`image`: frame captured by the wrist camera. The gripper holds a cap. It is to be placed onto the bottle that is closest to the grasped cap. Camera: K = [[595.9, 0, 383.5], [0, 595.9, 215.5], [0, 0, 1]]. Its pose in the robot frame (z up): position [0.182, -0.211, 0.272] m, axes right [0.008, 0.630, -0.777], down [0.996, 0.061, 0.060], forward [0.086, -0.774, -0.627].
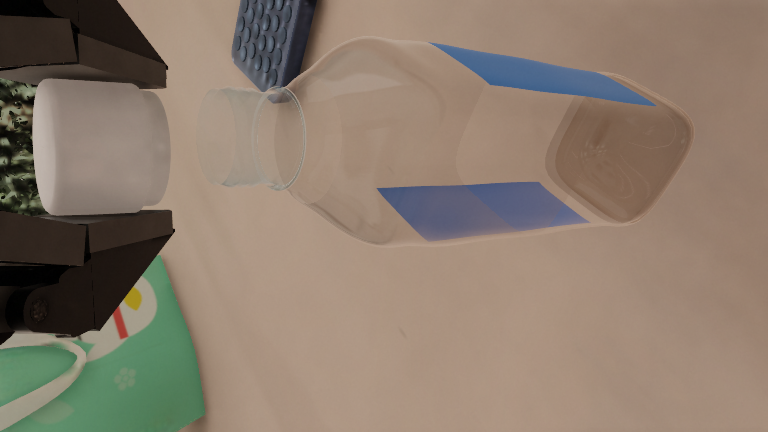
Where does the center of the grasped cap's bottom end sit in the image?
(151, 148)

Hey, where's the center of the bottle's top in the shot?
(222, 137)

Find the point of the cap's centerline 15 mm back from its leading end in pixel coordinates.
(87, 148)

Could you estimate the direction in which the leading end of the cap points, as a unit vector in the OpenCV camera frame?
[0.78, -0.06, 0.62]

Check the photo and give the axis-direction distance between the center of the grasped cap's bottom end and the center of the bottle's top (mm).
16.2

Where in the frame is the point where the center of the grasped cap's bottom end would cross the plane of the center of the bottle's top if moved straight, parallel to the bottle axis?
(212, 149)

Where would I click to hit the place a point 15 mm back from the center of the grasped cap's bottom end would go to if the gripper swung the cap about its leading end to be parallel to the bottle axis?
(88, 148)

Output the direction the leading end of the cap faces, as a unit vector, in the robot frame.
[0.00, 0.01, -1.00]

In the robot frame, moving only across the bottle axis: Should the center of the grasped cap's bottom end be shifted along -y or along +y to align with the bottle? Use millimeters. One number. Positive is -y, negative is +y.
-6.8

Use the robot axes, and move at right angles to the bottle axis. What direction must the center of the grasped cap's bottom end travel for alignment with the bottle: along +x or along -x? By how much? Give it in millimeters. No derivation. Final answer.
2.9 mm -x

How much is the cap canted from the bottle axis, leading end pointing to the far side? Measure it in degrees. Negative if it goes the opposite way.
-1

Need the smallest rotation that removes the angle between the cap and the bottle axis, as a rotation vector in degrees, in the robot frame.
[-1, 0, 0]

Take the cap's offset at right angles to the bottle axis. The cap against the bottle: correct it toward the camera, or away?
toward the camera

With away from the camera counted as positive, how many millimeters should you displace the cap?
-6.7 mm

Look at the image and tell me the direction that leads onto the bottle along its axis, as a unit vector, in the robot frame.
[0.00, 0.00, -1.00]

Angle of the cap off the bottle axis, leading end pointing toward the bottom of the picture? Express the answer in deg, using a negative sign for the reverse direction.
0
